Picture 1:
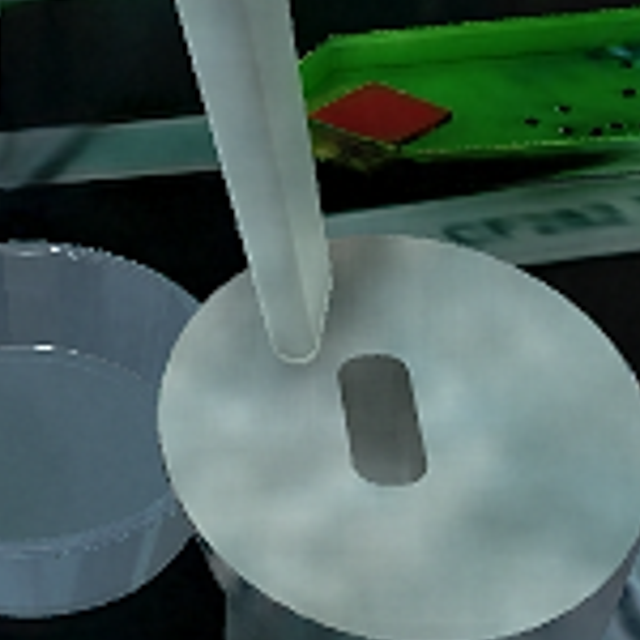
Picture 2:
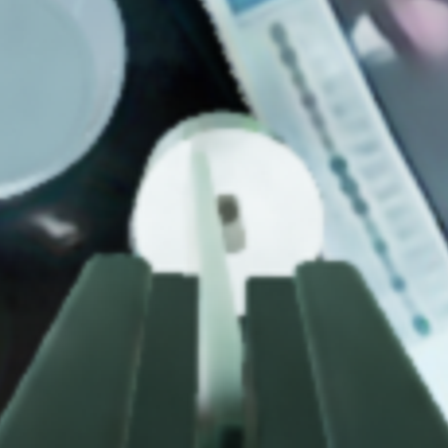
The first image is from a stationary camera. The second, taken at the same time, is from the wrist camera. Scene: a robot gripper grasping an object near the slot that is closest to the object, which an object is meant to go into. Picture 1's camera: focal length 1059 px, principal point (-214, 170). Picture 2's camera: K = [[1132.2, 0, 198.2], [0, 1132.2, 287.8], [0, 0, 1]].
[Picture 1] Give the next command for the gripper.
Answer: Swing the object's tail end 3° farther from the camera, pivoting on its leading end. Twist it 17° counterclockwise, as seen from its tail end. Move the object 3.8 mm right and 8.2 mm closer to the camera. Then guide it straight in.
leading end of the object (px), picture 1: (302, 313)
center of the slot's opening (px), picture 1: (381, 417)
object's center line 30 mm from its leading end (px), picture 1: (251, 76)
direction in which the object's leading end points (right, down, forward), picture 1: [0.45, 0.52, 0.73]
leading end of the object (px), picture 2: (195, 176)
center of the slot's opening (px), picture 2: (229, 224)
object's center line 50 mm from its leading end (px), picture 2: (203, 252)
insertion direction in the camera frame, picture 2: [-0.01, -0.21, 0.98]
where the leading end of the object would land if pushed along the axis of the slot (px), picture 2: (195, 176)
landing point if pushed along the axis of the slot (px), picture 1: (303, 316)
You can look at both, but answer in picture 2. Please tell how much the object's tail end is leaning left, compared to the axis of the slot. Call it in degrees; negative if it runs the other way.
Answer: 0
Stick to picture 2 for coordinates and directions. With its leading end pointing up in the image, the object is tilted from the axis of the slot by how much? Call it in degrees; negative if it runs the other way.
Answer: 3
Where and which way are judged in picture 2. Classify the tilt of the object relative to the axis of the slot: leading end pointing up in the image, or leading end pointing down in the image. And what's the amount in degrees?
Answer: up, 3°
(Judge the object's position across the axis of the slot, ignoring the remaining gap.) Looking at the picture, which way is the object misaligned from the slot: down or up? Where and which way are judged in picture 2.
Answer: Up
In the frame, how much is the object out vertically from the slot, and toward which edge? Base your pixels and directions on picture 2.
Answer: 7.4 mm, toward the top edge
